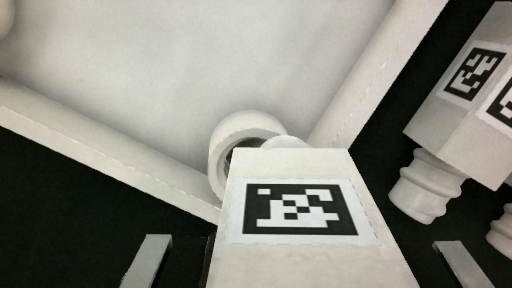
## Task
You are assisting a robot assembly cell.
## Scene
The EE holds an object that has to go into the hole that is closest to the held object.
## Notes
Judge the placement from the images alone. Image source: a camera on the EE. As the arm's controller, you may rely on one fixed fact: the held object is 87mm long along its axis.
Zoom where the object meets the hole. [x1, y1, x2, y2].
[170, 18, 440, 288]
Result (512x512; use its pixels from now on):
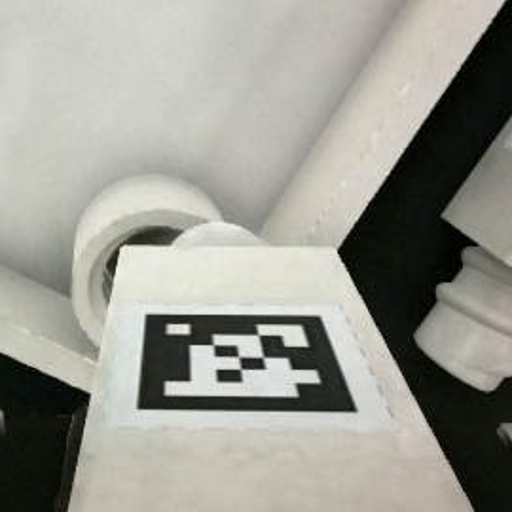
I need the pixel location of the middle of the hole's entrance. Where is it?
[155, 286]
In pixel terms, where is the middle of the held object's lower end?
[216, 273]
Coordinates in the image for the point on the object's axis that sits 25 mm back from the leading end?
[224, 339]
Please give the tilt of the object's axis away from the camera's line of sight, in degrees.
23
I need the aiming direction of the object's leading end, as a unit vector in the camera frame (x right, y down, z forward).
[0.02, -0.34, 0.94]
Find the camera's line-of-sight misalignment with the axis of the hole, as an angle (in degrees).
23
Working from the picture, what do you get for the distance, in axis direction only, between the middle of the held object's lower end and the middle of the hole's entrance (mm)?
5.1
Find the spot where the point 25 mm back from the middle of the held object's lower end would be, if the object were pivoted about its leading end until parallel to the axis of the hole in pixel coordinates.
[241, 337]
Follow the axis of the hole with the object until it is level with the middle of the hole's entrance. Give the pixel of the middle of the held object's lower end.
[212, 263]
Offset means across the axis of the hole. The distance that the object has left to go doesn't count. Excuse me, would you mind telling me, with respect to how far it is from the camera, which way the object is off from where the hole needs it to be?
Too near the camera
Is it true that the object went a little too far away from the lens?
No
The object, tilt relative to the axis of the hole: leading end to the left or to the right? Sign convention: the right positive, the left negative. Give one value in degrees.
6
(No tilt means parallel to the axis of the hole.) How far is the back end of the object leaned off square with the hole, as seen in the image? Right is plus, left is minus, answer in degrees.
-6°
